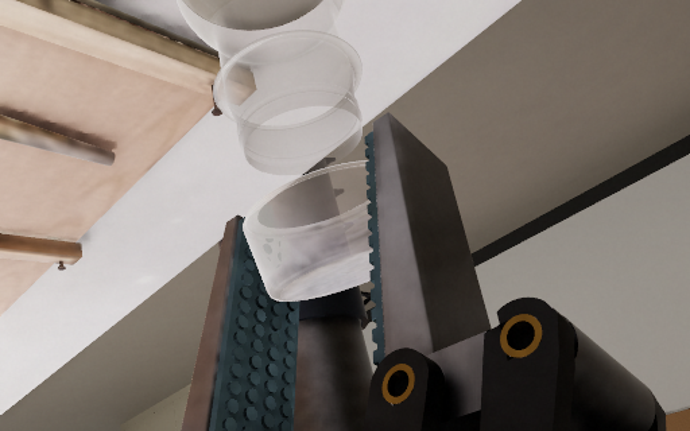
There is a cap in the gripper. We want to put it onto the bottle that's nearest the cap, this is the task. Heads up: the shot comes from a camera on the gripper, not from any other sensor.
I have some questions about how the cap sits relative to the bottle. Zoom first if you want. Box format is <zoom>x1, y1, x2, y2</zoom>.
<zoom>170, 10, 430, 270</zoom>
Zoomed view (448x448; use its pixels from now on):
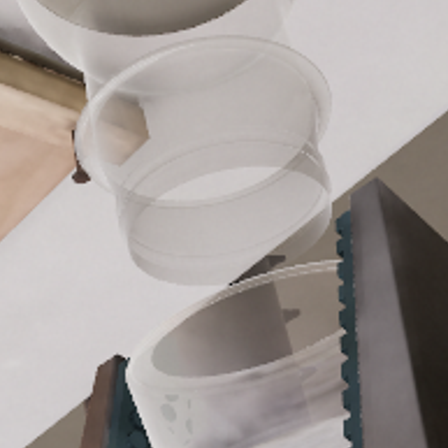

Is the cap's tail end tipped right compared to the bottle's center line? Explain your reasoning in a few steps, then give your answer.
Leading end at [263, 328]
10 mm back along its center line: [285, 390]
If it were straight, that would be at [279, 389]
The difference has a component of 5.6 px right
At about 6.98 px/mm, that's 5.6 / 6.98 = 0.8 mm
Its tail end leans asin(0.8 / 10) = 5° that way, so its leading end points left
Answer: yes

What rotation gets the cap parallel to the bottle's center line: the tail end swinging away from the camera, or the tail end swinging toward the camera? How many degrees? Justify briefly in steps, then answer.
Leading end at [263, 328]
10 mm back along its center line: [285, 390]
If it were straight, that would be at [279, 389]
The difference has a component of 3.5 px away from the camera
At about 2.74 px/mm, that's 3.5 / 2.74 = 1.3 mm
Its tail end leans asin(1.3 / 10) = 7° that way, so its leading end points toward the camera
Answer: toward, 7°
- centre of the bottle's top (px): [227, 214]
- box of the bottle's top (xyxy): [121, 146, 331, 272]
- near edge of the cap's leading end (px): [252, 274]
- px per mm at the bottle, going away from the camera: 3.5
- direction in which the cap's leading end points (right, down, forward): [-0.32, -0.90, 0.29]

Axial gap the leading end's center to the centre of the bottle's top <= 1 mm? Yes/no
no
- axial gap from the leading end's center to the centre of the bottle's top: 20.8 mm
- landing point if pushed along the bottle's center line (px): [233, 211]
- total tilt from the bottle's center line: 9°
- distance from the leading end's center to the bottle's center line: 1.0 mm
